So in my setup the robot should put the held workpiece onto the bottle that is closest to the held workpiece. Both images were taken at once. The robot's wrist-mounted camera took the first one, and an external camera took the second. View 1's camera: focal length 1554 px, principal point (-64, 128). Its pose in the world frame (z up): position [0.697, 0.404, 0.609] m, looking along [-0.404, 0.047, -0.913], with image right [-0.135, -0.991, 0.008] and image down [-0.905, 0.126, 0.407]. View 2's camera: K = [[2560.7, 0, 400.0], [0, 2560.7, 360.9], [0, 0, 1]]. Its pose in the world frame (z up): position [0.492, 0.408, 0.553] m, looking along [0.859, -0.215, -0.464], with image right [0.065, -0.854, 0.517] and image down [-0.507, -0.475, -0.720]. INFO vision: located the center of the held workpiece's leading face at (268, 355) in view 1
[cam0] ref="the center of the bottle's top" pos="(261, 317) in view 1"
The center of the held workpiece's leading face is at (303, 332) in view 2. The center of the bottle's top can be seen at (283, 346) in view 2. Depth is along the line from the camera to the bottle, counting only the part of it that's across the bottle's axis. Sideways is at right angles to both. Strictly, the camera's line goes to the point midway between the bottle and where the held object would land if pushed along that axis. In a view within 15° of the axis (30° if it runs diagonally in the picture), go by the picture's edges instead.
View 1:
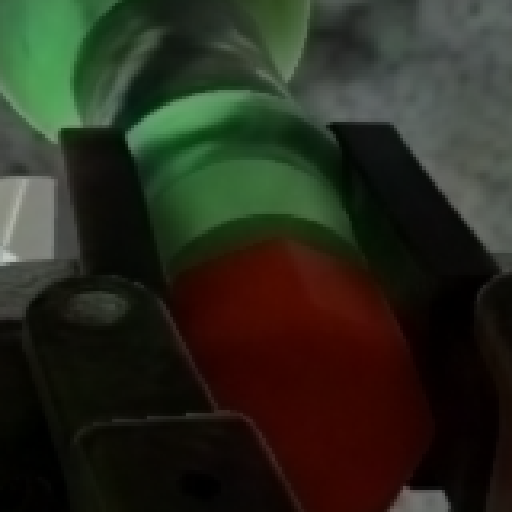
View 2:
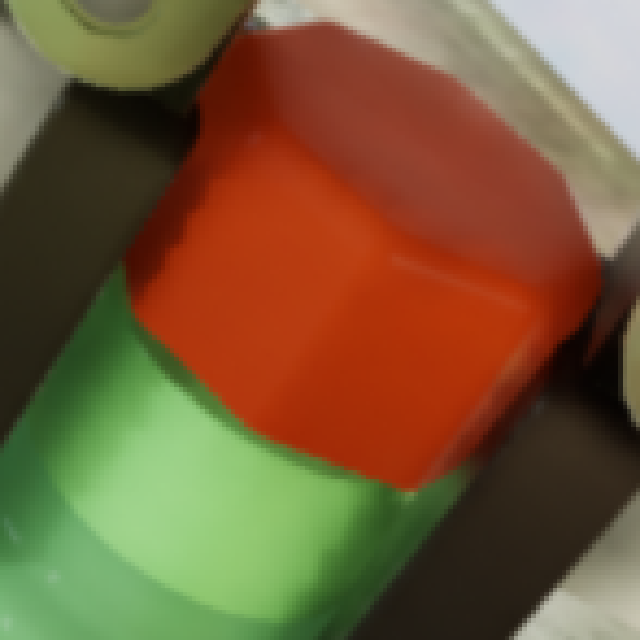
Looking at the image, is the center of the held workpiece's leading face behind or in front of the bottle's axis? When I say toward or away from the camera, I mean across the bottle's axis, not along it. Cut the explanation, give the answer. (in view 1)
behind

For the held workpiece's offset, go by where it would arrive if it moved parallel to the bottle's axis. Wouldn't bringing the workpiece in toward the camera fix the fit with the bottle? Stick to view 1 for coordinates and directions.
Yes
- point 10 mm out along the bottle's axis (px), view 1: (284, 375)
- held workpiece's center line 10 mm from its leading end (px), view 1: (292, 416)
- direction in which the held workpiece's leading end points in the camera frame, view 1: [-0.01, -0.40, 0.92]
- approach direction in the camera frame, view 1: [-0.01, -0.41, 0.91]
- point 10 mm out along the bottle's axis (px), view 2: (373, 215)
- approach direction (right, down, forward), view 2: [-0.52, 0.72, 0.46]
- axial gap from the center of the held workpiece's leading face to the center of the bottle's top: 2.8 mm
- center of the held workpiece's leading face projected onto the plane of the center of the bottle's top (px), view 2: (278, 368)
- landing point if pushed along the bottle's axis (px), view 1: (262, 339)
